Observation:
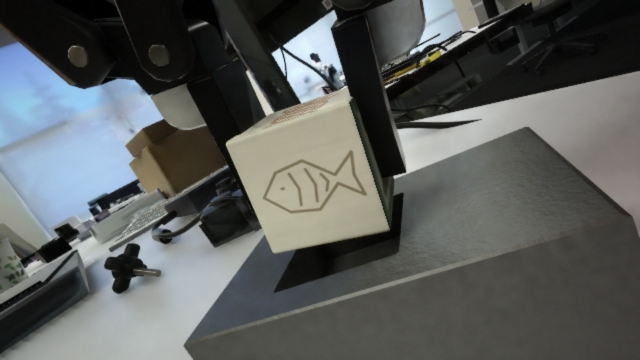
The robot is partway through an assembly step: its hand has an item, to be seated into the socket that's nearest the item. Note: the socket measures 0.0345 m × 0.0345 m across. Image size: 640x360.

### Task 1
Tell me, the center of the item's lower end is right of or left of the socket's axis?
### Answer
right
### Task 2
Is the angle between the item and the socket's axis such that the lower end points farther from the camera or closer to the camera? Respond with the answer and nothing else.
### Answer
farther
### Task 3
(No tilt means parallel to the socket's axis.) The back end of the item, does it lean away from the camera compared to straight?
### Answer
No
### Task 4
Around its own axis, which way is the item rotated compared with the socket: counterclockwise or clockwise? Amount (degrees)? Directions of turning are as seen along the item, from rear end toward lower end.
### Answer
1 degree counterclockwise
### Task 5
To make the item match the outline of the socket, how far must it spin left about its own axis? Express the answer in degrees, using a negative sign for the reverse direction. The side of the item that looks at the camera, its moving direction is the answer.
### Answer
1
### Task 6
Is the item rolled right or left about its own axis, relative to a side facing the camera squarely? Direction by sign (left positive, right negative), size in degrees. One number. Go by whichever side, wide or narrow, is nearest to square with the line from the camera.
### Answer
18
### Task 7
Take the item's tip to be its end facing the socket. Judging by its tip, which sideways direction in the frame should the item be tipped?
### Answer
Right
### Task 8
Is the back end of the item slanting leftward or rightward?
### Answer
It slants rightward.
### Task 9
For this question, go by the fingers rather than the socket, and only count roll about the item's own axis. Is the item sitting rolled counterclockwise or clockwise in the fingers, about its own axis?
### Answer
clockwise
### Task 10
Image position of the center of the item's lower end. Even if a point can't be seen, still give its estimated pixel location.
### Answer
(339, 215)
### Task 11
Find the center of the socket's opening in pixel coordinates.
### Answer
(343, 238)
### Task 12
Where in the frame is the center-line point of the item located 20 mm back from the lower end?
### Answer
(315, 147)
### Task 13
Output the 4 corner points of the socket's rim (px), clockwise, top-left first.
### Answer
(307, 228), (403, 191), (399, 253), (272, 293)
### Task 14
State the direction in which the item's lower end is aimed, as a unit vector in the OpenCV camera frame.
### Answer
[0.33, 0.90, 0.29]
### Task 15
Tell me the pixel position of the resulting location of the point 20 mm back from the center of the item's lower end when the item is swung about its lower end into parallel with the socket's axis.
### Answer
(304, 151)
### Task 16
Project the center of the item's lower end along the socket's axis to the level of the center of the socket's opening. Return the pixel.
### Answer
(350, 235)
